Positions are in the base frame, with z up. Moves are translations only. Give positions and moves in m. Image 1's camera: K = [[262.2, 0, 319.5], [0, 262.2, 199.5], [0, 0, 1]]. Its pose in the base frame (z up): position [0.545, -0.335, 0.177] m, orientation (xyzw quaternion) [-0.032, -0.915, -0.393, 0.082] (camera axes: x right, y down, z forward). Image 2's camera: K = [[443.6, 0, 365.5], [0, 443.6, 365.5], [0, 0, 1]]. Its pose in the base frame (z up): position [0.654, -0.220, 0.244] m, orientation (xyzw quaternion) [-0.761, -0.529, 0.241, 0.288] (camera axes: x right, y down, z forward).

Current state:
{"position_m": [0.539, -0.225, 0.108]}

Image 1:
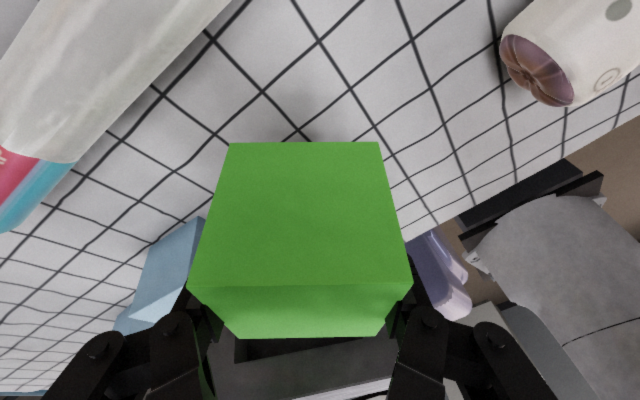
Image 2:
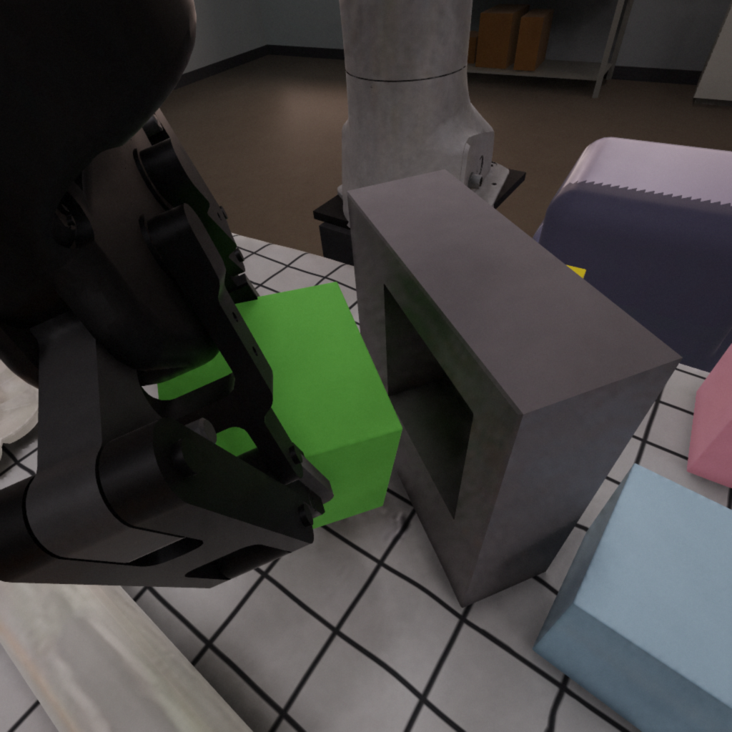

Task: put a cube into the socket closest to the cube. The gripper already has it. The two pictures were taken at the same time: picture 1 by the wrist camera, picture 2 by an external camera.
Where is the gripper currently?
[0.539, -0.225, 0.108]
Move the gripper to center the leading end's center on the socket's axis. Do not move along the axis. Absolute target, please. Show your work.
Now at [0.539, -0.225, 0.108]
Move by [0.010, 0.000, -0.002]
x: 0.539 + 0.010 = 0.549
y: -0.225 + 0.000 = -0.225
z: 0.108 - 0.002 = 0.106
Final answer: [0.549, -0.225, 0.106]
